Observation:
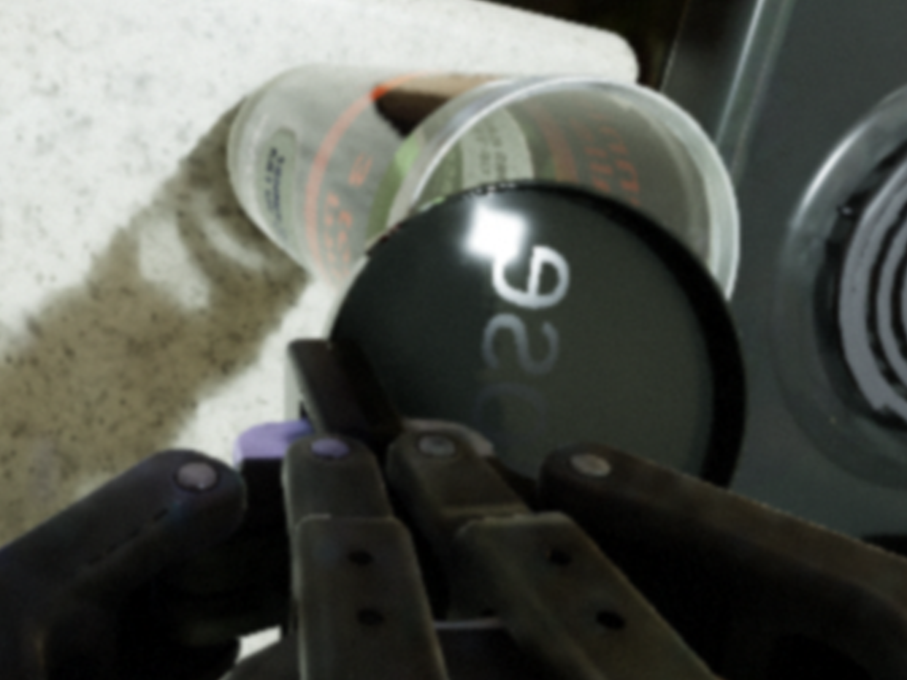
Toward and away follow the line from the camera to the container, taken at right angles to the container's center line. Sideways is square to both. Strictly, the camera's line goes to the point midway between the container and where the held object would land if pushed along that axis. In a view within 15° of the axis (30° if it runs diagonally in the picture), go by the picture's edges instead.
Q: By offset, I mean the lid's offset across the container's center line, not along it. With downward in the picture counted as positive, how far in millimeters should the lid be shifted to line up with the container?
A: -26.2 mm

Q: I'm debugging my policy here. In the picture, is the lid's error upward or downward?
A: Downward

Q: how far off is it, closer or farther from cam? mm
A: closer, 8.5 mm

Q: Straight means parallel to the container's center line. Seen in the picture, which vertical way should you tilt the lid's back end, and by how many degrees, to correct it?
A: Down, 8°

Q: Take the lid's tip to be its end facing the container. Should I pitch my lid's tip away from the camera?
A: No.

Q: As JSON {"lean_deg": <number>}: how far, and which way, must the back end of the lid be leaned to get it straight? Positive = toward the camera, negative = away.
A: {"lean_deg": -10}

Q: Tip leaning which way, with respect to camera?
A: Away from the camera.
